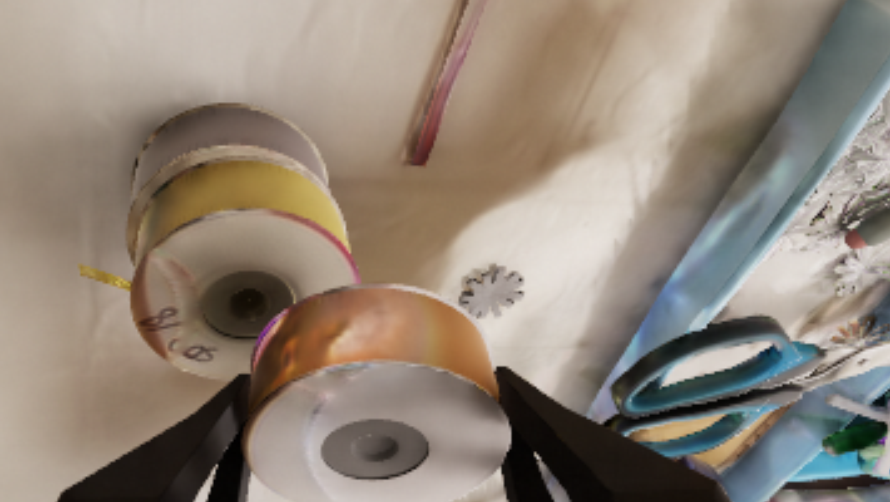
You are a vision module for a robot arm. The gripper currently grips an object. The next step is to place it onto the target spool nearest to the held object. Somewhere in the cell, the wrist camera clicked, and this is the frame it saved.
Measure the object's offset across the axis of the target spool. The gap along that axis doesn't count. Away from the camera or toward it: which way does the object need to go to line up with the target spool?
toward
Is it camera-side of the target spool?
No.
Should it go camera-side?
Yes.
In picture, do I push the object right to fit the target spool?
No
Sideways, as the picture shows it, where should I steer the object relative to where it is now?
Further left
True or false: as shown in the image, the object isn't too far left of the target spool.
True
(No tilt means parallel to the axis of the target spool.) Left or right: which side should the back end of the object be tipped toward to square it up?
Right
